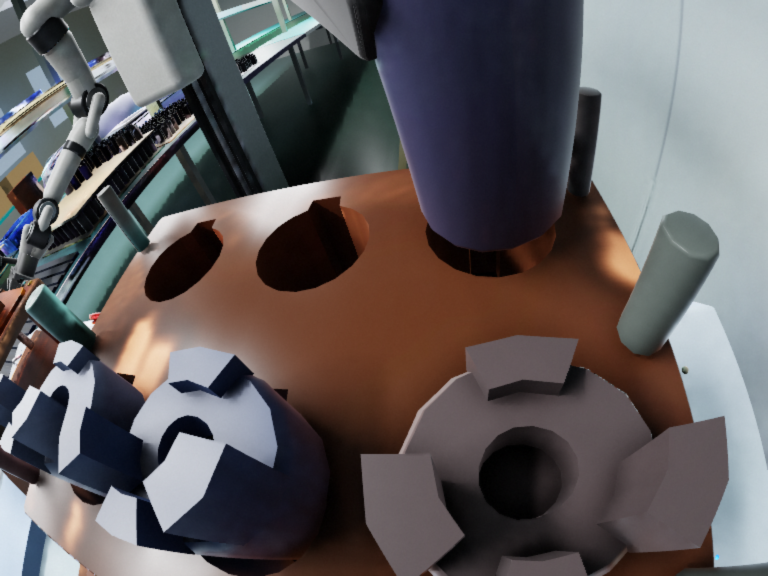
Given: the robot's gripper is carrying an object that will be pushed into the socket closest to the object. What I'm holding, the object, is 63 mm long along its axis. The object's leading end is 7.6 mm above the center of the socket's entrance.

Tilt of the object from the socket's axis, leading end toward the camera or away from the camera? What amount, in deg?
away, 11.7°

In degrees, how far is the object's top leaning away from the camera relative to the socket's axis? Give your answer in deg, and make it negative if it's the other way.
-11.7

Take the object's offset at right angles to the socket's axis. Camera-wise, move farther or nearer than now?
Farther

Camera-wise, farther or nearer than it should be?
Nearer

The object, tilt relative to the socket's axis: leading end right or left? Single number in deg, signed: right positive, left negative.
+1.0

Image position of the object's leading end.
(492, 198)

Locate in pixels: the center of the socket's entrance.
(489, 220)

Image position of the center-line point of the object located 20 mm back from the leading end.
(486, 117)

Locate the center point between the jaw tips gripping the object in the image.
(485, 2)

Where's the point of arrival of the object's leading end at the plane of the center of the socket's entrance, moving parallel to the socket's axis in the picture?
(492, 226)

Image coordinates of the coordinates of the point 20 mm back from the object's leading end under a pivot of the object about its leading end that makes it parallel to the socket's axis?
(487, 106)
